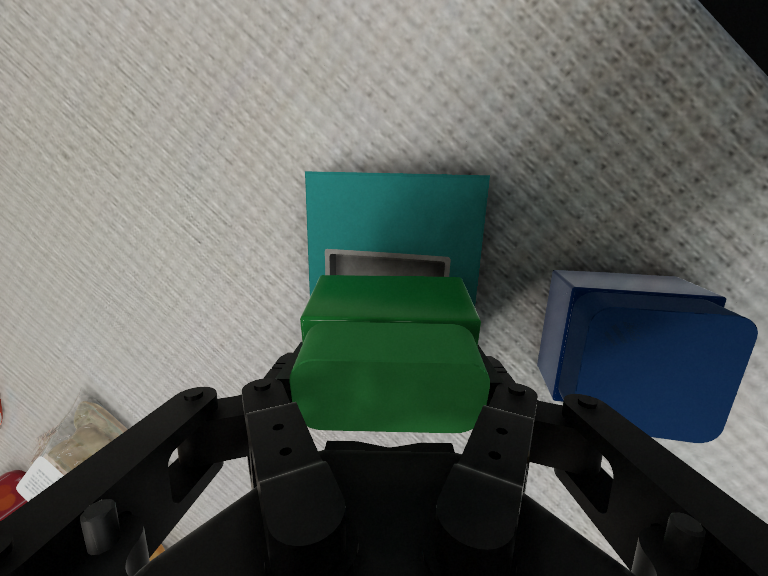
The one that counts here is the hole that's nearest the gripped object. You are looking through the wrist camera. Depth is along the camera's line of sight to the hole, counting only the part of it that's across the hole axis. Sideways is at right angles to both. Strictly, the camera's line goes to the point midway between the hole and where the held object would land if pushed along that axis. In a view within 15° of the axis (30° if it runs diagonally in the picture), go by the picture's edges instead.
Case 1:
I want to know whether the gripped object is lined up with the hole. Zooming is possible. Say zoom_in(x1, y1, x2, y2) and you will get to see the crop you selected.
zoom_in(260, 180, 540, 460)
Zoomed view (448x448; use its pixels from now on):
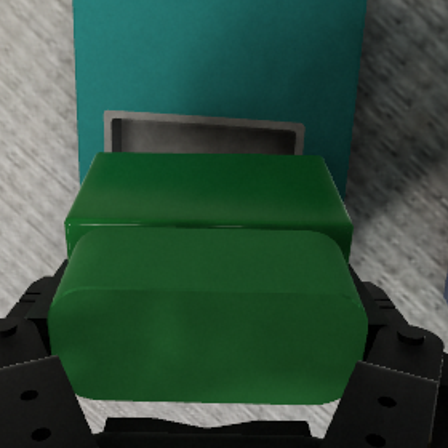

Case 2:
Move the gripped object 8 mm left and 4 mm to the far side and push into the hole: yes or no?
No. Swing the gripped object's rear end 13.0° left and 3.3° to the near side, pivoting on its leading end. Then make that move, and slide it straight in.
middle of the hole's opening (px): (198, 212)
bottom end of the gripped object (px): (207, 250)
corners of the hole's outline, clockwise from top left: (110, 117), (296, 130), (282, 303), (114, 281)
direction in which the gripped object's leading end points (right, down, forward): [0.02, -0.42, 0.91]
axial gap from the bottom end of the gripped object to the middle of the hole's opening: 32 mm
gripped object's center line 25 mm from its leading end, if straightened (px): (189, 290)
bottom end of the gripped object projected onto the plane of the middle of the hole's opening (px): (223, 213)
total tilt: 13.4°
